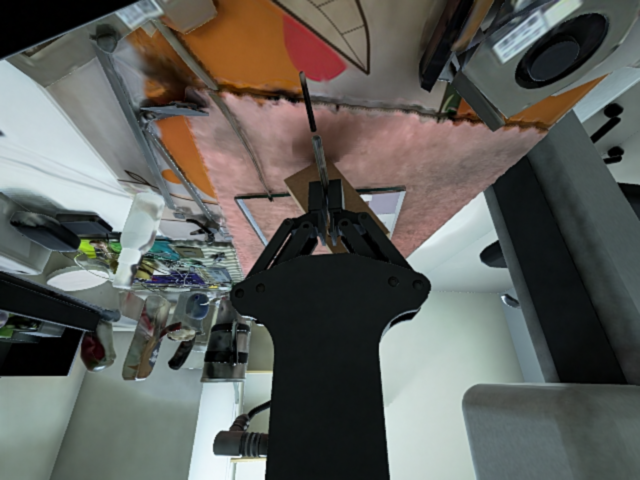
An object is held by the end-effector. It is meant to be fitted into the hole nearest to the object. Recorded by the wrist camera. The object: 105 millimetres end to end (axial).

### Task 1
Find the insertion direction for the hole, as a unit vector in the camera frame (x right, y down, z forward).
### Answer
[0.14, 0.44, 0.89]

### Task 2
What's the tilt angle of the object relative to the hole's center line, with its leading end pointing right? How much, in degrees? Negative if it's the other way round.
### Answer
0

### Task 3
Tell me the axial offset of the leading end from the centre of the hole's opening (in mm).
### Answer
25.1

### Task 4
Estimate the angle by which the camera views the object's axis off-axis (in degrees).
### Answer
37

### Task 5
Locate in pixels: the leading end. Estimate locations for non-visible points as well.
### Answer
[334, 232]

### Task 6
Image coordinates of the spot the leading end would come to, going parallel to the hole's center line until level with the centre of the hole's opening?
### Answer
[337, 246]

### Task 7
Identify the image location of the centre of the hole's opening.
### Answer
[334, 230]

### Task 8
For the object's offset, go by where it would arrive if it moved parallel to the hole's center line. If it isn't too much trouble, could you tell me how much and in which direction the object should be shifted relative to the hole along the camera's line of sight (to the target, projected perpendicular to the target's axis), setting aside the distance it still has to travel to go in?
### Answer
14.6 mm away from the camera

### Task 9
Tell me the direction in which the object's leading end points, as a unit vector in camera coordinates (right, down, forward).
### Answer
[0.16, 0.57, 0.80]

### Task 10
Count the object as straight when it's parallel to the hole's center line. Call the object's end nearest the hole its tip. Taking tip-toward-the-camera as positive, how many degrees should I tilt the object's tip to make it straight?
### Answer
-9 degrees

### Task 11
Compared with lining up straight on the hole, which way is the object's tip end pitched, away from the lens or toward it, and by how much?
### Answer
Toward the lens, 9°
